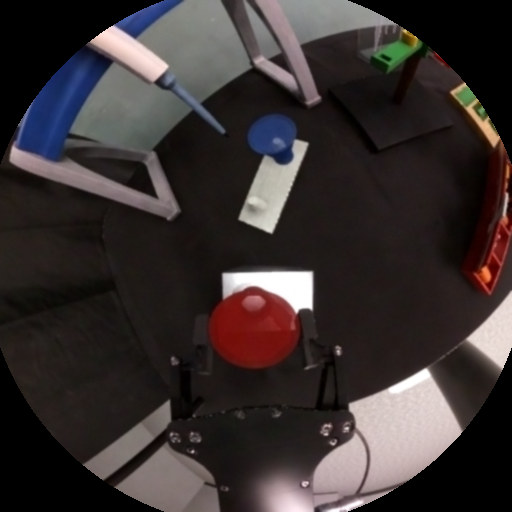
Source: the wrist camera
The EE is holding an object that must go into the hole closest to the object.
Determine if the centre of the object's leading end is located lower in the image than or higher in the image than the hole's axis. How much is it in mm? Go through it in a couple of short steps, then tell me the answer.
Leading end at (253, 300), hole at (250, 300)
Gap along the axis ≈ 1.3 mm
Pushed straight in, it lands at (253, 300)
Its miss has a component of 0.1 px toward the top of the picture
Scale that way ≈ 1.12 px/mm
Offset = 0.1 / 1.12 = 0.1 mm
Final answer: higher, 0.1 mm

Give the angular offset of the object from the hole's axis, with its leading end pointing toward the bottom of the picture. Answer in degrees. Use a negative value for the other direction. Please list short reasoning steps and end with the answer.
Leading end at (253, 300)
50 mm back along its center line: (254, 325)
If it were straight, that would be at (254, 318)
The difference has a component of 7.7 px toward the bottom of the picture
At about 1.54 px/mm, that's 7.7 / 1.54 = 5.0 mm
Its rear end leans asin(5.0 / 50) = 6° that way, so its leading end points toward the top of the picture
Final answer: -6
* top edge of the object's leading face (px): (253, 285)
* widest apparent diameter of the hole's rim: 39 px
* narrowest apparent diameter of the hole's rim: 38 px
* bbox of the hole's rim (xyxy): [230, 281, 270, 319]
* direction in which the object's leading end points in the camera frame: [-0.02, -0.07, 1.00]
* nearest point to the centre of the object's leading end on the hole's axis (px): (250, 300)
